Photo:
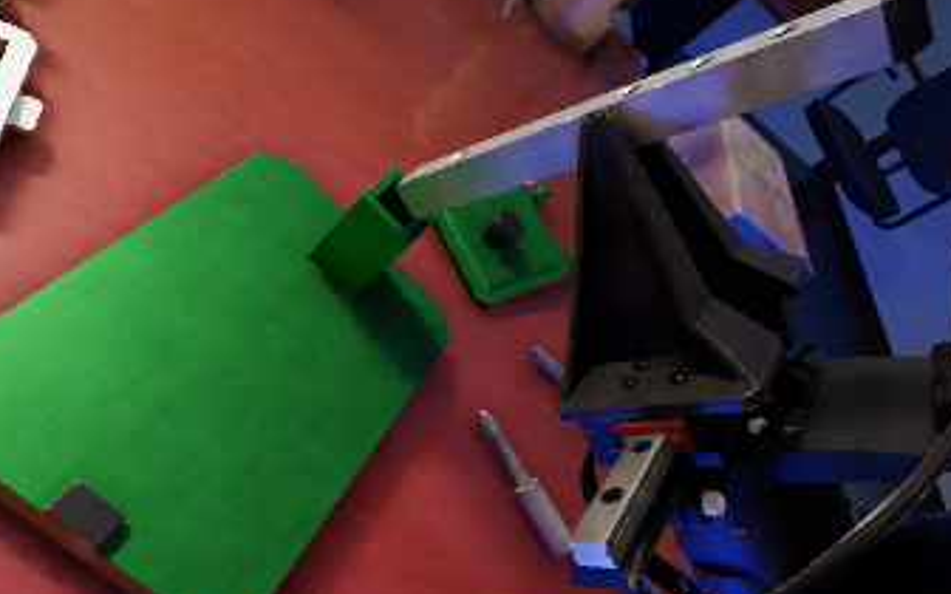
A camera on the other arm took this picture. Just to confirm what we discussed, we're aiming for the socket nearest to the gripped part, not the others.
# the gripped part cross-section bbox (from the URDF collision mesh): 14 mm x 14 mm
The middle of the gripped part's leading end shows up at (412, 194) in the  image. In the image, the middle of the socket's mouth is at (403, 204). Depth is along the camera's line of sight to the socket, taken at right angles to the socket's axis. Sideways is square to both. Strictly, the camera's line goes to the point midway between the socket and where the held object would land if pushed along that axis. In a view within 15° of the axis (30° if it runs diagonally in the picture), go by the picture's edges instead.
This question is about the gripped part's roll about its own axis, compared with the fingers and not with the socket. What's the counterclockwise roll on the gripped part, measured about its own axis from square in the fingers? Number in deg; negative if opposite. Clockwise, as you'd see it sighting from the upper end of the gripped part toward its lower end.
10

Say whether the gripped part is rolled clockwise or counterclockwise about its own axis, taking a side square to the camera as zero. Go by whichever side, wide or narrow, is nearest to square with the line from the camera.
counterclockwise

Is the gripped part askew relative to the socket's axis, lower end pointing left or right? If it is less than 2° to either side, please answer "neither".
left

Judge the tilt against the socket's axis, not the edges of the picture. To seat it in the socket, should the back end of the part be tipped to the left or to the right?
left

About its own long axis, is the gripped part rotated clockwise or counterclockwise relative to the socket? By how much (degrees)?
2° clockwise

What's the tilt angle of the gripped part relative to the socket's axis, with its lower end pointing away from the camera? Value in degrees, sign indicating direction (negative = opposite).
4

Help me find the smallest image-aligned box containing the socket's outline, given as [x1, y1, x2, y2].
[376, 178, 428, 230]

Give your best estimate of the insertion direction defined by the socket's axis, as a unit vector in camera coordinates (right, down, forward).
[-0.63, 0.41, 0.65]

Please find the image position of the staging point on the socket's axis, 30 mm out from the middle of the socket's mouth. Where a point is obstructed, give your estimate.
(449, 157)

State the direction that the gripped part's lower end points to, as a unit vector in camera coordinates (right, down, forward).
[-0.79, 0.14, 0.60]

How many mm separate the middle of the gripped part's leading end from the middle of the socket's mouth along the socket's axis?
7.0 mm

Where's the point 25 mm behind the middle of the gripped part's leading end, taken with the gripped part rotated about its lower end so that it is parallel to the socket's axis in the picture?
(452, 154)

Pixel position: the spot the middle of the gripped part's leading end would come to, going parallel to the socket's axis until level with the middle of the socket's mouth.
(402, 205)
